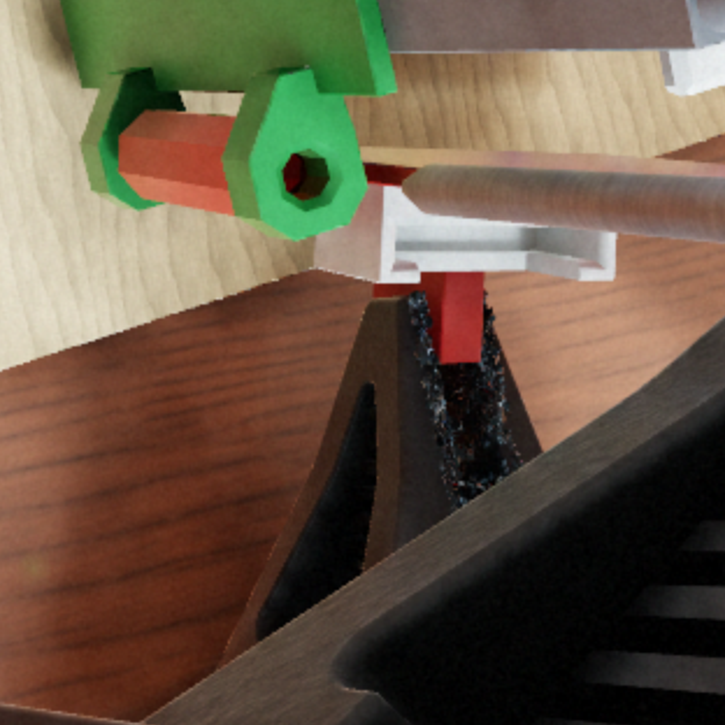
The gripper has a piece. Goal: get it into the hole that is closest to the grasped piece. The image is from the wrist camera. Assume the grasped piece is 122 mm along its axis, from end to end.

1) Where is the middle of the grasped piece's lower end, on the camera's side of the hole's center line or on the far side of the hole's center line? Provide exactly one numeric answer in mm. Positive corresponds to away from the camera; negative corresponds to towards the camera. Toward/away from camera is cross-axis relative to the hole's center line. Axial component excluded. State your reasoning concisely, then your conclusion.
Leading end at (408, 187), hole at (309, 175)
Gap along the axis ≈ 31.6 mm
Pushed straight in, it lands at (299, 173)
Its miss has a component of 10.8 px towards the camera
Scale that way ≈ 6.9 px/mm
Offset = 10.8 / 6.9 = 1.6 mm
Final answer: -1.6
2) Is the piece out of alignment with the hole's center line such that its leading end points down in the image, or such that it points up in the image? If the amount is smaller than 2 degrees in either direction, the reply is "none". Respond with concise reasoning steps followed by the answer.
Leading end at (408, 187)
50 mm back along its center line: (657, 205)
If it were straight, that would be at (650, 217)
The difference has a component of 12.6 px up in the image
At about 10.5 px/mm, that's 12.6 / 10.5 = 1.2 mm
Its back end leans asin(1.2 / 50) = 1° that way, so its leading end points down in the image
Final answer: none
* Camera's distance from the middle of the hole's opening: 25.0 cm
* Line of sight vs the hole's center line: 25 degrees
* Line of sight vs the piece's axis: 28 degrees
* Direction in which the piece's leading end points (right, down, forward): [-0.53, 0.00, 0.85]
